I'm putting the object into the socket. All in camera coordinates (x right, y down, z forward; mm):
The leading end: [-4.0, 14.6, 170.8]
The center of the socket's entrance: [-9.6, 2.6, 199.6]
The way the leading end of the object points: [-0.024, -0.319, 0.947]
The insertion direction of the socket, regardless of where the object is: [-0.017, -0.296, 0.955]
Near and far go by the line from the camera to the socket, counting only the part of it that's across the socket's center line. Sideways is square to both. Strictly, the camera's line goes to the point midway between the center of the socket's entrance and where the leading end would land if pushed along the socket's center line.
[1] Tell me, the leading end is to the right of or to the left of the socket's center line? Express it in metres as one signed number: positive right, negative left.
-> 0.005
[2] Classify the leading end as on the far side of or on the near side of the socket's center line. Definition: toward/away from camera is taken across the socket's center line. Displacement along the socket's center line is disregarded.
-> Far side
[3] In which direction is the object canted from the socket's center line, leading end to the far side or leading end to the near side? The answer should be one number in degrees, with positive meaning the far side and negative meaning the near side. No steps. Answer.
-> -1
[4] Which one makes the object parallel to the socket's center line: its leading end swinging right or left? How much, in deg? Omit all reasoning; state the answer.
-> 0 degrees
